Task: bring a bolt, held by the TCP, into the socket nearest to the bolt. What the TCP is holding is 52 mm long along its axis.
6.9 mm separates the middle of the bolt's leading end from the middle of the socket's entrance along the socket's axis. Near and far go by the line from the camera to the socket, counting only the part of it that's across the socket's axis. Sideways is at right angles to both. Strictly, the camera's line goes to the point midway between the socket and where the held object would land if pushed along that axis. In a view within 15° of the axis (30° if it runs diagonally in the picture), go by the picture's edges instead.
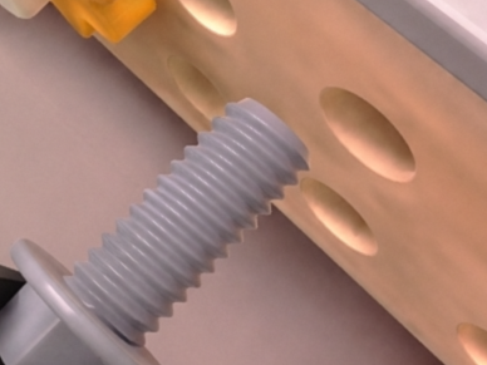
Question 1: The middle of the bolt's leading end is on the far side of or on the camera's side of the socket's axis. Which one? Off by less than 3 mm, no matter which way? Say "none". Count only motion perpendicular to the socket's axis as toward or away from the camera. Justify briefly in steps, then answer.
Leading end at (279, 128), socket at (366, 134)
Gap along the axis ≈ 6.9 mm
Pushed straight in, it lands at (311, 99)
Its miss has a component of 15.2 px away from the camera
Scale that way ≈ 2.75 px/mm
Offset = 15.2 / 2.75 = 5.5 mm
=> far side

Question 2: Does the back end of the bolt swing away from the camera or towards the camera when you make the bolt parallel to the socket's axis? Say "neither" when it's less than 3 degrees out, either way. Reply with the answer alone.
towards

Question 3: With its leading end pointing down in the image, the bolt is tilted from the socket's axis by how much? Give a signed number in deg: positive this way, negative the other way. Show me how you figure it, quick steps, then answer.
Leading end at (279, 128)
30 mm back along its center line: (141, 272)
If it were straight, that would be at (131, 258)
The difference has a component of 16.5 px down in the image
At about 6.94 px/mm, that's 16.5 / 6.94 = 2.4 mm
Its back end leans asin(2.4 / 30) = 5° that way, so its leading end points up in the image
=> -5

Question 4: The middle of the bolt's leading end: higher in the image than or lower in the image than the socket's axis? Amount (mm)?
higher, 8.9 mm
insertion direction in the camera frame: [0.76, -0.62, 0.21]
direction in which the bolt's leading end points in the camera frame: [0.70, -0.72, 0.04]
